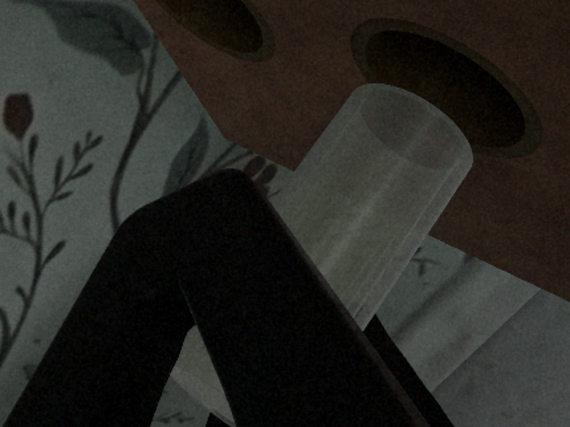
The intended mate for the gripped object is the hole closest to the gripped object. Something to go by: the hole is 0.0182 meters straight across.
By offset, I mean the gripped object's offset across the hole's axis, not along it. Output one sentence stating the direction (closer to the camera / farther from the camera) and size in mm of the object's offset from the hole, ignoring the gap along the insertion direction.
The object is 8.2 mm farther from the camera.
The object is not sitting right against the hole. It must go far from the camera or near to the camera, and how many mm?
Near to the camera, by 8.2 mm.
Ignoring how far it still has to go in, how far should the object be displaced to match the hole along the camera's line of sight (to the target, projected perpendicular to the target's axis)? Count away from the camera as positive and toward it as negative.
-8.2 mm
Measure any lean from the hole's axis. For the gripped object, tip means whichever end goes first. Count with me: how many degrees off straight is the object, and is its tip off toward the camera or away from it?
6 degrees, away from the camera.
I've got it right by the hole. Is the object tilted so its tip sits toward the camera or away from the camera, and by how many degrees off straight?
Tip away from the camera, 6°
